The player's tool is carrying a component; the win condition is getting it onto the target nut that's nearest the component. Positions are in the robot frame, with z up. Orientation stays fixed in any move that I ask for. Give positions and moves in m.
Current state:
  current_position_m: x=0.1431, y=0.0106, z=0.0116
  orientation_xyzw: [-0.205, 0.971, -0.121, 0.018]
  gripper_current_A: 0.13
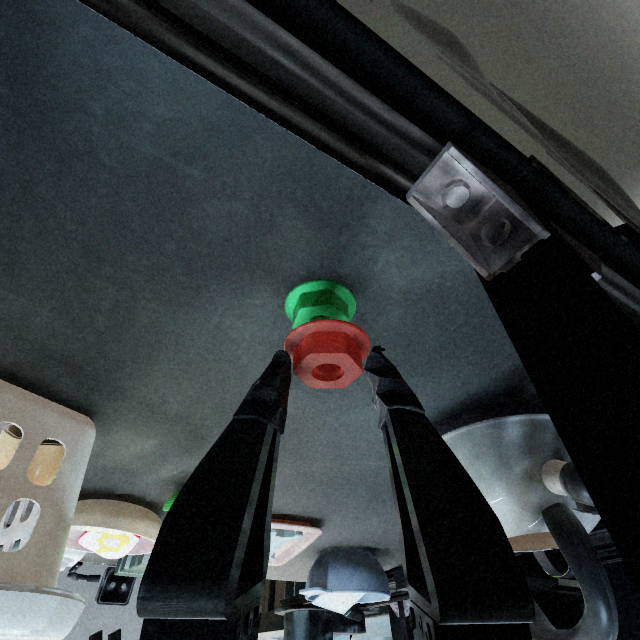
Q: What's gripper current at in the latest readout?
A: 0.13 A

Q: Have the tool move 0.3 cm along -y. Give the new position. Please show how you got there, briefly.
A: Now at x=0.1431, y=0.0106, z=0.0116
Move by x=0.0000, y=-0.0030, z=0.0000
x: 0.1431 + 0.0000 = 0.1431
y: 0.0106 - 0.0030 = 0.0076
z: 0.0116 + 0.0000 = 0.0116
Answer: x=0.1431, y=0.0076, z=0.0116
